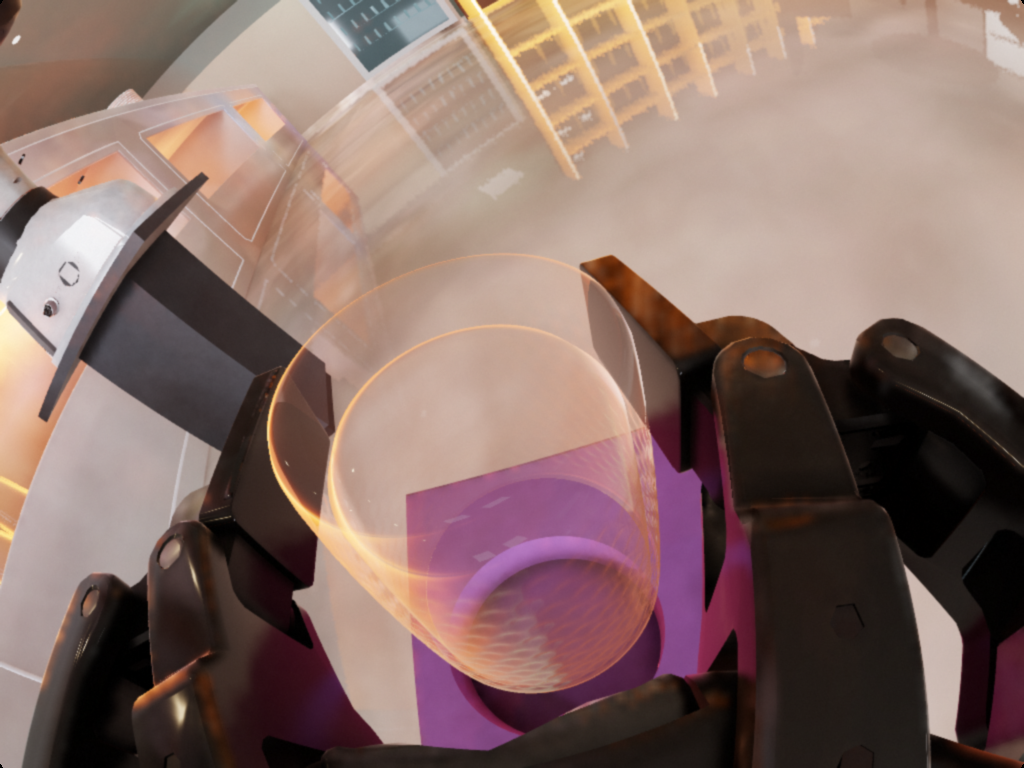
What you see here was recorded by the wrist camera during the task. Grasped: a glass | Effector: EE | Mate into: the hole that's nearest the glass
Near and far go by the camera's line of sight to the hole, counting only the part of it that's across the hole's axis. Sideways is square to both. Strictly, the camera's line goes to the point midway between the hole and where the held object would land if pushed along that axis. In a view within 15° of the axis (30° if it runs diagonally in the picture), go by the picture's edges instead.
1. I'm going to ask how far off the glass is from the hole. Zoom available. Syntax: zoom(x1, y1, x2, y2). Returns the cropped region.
zoom(200, 180, 770, 750)
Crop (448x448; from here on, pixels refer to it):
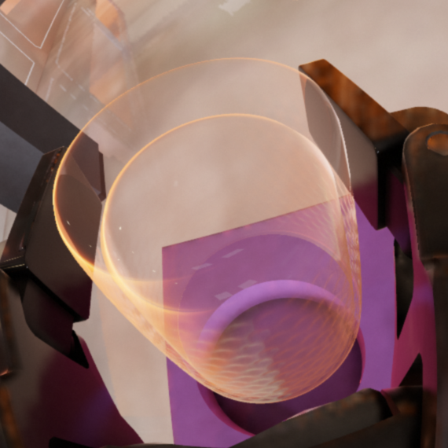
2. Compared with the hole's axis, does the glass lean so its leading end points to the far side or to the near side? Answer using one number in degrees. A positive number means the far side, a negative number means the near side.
1
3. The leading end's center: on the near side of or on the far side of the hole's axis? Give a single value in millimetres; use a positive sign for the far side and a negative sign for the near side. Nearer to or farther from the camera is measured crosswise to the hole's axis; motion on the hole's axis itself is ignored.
11.8
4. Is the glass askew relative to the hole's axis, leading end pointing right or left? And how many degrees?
1° left
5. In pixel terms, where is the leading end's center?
(263, 309)
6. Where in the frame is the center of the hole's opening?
(277, 355)
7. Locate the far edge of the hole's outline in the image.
(239, 291)
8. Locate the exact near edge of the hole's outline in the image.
(322, 427)
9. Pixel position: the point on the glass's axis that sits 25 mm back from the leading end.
(250, 284)
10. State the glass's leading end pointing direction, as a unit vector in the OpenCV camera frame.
[0.21, 0.70, 0.68]
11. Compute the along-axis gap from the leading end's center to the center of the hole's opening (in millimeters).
28.0
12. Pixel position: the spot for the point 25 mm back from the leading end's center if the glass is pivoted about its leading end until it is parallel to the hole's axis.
(249, 283)
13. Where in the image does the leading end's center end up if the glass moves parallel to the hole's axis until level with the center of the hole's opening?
(274, 330)
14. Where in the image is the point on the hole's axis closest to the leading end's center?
(265, 339)
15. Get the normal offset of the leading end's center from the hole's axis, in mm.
12.9
